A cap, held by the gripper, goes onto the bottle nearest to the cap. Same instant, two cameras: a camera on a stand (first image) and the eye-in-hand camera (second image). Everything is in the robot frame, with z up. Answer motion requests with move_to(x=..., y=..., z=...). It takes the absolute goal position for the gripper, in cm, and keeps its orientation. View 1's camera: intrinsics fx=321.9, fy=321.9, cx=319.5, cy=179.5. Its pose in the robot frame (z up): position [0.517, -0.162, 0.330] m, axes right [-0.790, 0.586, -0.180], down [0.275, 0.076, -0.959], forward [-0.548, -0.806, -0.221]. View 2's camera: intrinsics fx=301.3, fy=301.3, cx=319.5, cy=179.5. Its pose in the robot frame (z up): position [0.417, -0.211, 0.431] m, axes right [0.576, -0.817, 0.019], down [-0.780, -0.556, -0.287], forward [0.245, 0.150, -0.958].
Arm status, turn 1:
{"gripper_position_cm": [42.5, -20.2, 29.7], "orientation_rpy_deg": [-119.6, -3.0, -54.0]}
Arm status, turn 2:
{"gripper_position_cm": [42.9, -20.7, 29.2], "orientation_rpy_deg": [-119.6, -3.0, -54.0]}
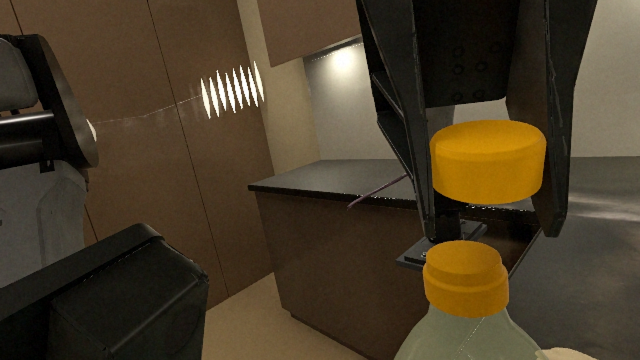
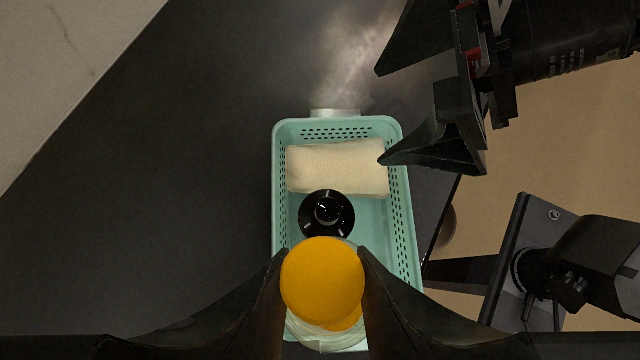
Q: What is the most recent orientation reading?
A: [-119.6, -3.0, -54.0]
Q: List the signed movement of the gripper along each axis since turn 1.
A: [0.4, -0.5, -0.5]
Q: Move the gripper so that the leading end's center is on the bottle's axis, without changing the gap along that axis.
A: move_to(x=42.5, y=-21.9, z=29.2)
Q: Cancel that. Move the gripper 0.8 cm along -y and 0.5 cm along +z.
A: move_to(x=42.9, y=-21.5, z=29.7)
